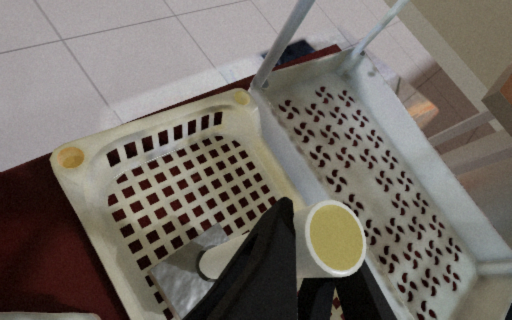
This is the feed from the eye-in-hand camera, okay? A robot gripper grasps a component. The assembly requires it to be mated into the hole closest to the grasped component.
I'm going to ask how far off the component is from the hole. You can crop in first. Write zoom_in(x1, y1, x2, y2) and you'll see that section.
zoom_in(160, 220, 260, 320)
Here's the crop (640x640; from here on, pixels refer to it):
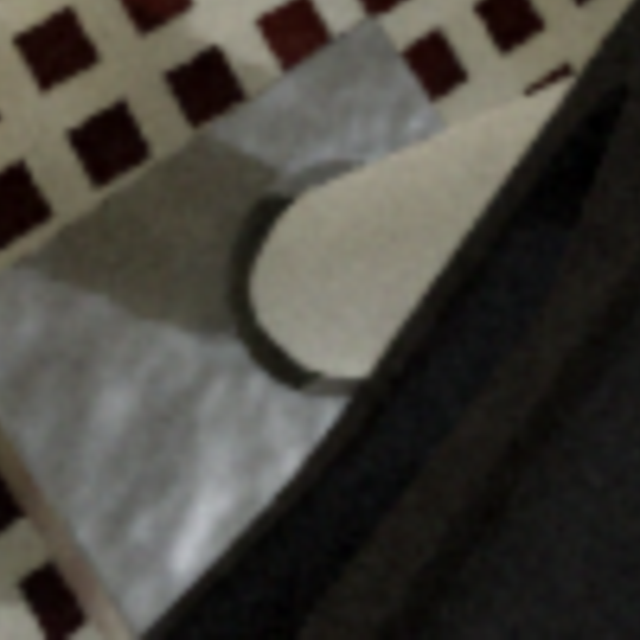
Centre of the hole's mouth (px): (339, 276)
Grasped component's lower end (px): (317, 283)
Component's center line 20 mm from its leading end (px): (364, 272)
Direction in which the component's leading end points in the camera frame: [-0.38, 0.38, 0.84]
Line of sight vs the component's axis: 14°
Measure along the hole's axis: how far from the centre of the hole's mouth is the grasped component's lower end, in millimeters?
Hard to tell when looking along the axis: roughly 0 to 6 mm. A look from the side would settle it.
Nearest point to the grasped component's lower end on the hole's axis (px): (346, 274)
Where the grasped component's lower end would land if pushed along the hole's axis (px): (311, 284)
